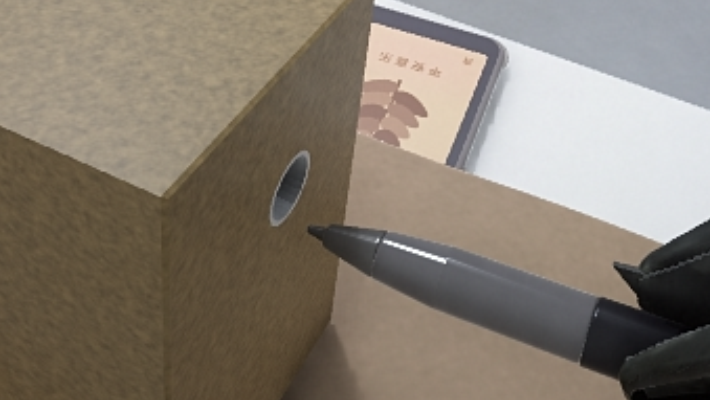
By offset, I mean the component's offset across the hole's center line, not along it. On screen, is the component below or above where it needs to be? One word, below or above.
below
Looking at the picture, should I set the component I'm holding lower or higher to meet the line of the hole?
higher
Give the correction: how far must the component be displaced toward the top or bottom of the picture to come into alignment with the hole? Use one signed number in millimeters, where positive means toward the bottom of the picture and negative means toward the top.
-4.3 mm
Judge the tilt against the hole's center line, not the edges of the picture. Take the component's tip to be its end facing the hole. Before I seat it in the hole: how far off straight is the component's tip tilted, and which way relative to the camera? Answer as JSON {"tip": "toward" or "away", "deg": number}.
{"tip": "away", "deg": 2}
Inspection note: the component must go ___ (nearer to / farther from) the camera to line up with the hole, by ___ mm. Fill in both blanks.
Nearer to, 1.8 mm
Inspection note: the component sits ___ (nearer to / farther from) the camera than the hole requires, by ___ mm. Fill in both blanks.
Farther from, 1.8 mm
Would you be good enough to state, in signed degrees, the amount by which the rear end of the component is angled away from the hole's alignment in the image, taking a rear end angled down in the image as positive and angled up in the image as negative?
-3°
